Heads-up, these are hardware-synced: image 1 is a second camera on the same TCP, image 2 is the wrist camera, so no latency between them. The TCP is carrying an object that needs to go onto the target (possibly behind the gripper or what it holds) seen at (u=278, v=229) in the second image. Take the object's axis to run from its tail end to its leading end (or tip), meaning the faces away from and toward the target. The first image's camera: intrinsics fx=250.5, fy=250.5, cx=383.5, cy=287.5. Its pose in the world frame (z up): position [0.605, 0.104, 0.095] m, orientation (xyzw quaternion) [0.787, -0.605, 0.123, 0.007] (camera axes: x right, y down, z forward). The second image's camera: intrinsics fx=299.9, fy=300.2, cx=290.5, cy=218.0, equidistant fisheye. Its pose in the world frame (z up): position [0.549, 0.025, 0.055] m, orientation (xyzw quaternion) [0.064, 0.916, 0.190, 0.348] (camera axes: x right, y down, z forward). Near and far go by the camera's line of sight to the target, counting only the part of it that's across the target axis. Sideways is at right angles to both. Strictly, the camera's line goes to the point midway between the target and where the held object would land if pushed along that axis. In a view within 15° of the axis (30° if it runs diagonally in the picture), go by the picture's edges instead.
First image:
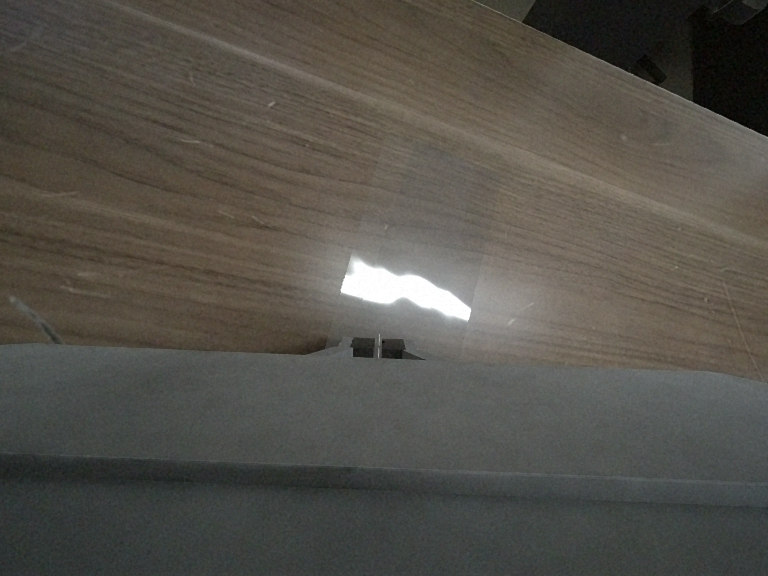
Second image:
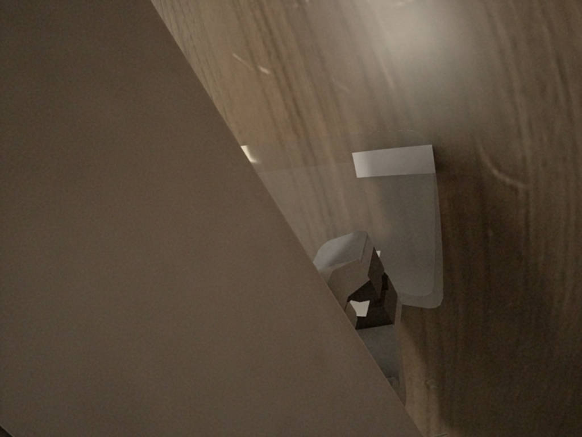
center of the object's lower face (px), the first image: (429, 267)
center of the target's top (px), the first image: (407, 263)
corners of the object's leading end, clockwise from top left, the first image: (417, 136), (501, 175), (444, 421), (332, 390)
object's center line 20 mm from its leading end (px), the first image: (445, 257)
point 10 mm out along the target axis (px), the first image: (413, 258)
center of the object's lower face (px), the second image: (267, 208)
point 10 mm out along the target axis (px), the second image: (264, 238)
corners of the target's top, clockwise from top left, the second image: (180, 179), (432, 143), (443, 311), (212, 266)
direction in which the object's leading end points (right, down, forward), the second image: [0.63, -0.38, 0.68]
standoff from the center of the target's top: 3 mm
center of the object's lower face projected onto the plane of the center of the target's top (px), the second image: (270, 206)
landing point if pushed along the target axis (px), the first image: (427, 268)
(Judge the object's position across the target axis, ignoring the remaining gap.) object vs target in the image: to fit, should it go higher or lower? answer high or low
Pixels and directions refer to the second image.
low
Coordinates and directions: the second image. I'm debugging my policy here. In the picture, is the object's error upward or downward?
Upward
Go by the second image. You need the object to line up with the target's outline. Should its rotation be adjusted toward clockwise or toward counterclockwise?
It should be adjusted toward counterclockwise.
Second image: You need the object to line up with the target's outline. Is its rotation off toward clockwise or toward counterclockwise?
It's off toward clockwise.
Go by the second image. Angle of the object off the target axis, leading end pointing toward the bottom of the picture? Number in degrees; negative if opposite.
+1
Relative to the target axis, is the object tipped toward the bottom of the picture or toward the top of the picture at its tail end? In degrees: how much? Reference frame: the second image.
up, 1°
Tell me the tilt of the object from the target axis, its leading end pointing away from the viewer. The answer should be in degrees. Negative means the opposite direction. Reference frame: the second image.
-1
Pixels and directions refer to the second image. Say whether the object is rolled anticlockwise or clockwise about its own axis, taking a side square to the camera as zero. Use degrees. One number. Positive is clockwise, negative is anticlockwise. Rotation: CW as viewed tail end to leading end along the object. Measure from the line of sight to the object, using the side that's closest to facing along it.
+22
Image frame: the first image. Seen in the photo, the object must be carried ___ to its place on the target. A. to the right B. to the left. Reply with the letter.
B
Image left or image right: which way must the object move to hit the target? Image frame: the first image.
Image left
